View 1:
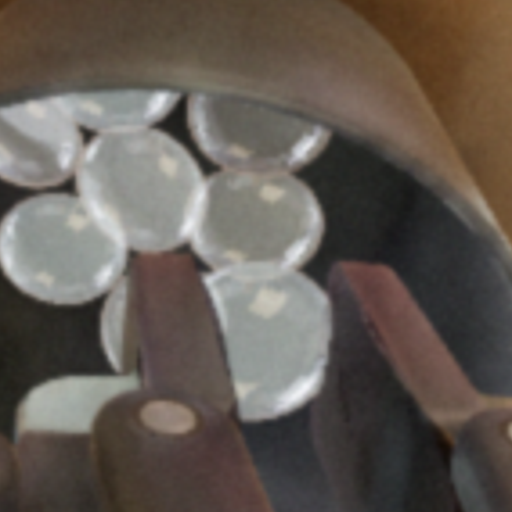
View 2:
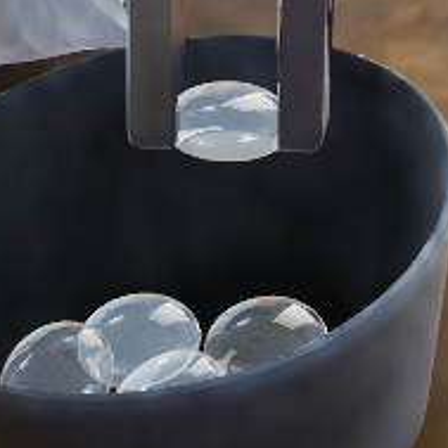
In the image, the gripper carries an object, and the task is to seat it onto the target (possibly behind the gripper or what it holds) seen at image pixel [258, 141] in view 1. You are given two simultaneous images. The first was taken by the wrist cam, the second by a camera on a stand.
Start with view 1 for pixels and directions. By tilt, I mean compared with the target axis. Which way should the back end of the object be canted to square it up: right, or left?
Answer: It should be canted left.
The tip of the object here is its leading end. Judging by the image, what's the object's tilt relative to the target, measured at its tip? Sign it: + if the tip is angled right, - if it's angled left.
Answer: -10.1°
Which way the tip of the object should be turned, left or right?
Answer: It should be turned to the right.
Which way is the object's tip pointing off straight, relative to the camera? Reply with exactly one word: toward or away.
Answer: away
